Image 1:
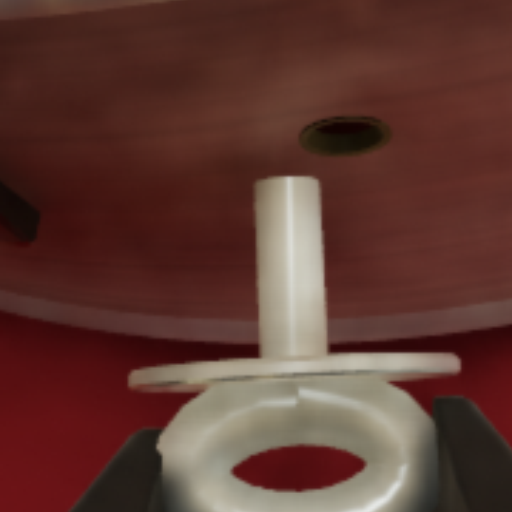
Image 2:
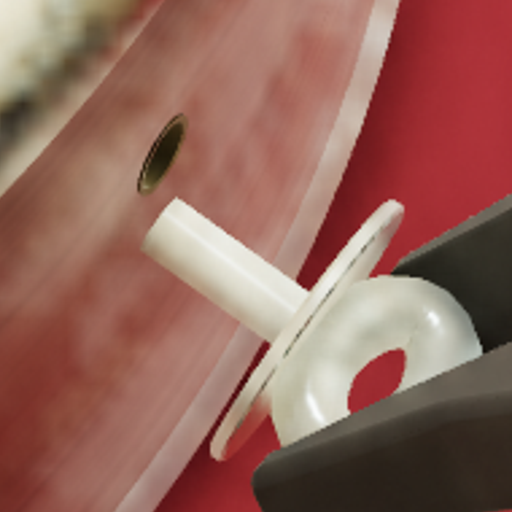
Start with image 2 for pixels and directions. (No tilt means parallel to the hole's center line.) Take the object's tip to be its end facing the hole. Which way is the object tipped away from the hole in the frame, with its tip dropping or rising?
rising
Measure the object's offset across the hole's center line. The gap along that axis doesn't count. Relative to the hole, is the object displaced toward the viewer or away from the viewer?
Toward the viewer
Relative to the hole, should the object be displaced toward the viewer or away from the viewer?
Away from the viewer
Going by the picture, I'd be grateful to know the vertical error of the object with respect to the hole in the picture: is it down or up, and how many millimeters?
Down, 5 mm
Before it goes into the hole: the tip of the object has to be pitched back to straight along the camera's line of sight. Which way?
Away from the lens
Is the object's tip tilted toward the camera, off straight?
Yes.
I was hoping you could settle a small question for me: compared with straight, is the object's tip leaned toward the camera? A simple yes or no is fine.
Yes
